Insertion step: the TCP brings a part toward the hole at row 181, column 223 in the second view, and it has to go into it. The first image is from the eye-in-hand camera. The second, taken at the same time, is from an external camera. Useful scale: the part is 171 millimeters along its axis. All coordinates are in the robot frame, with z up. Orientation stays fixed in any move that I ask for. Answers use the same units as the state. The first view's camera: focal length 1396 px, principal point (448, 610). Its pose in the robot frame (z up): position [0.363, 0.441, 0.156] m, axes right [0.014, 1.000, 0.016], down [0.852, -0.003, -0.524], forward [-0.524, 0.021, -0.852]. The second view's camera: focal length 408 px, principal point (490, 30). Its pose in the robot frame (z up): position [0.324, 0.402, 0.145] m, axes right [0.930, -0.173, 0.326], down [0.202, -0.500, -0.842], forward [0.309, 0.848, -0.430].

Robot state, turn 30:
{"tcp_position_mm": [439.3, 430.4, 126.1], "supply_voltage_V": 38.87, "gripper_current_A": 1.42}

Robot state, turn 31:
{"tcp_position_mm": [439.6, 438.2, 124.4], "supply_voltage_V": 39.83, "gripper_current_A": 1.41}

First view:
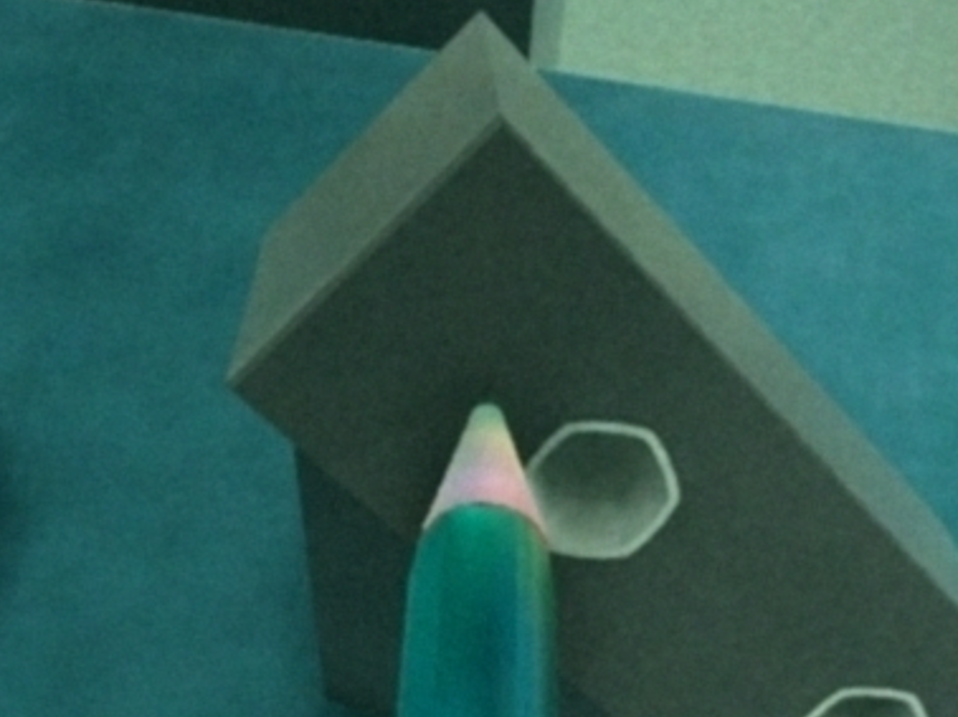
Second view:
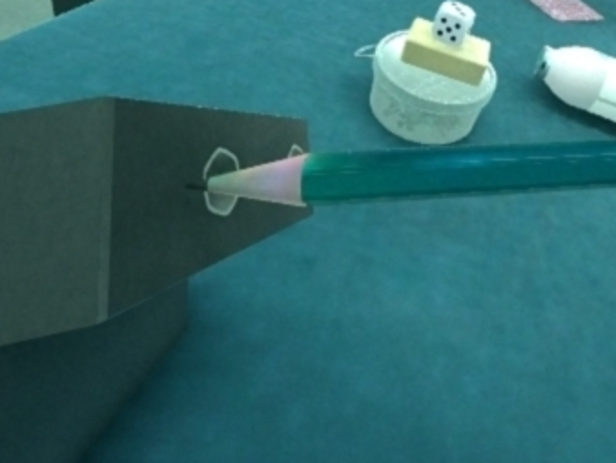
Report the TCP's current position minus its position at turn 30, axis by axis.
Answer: [0.3, 7.8, -1.7]
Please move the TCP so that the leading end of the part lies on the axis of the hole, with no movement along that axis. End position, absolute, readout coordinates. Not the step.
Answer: [442.8, 445.6, 117.3]
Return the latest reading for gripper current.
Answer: 1.41 A
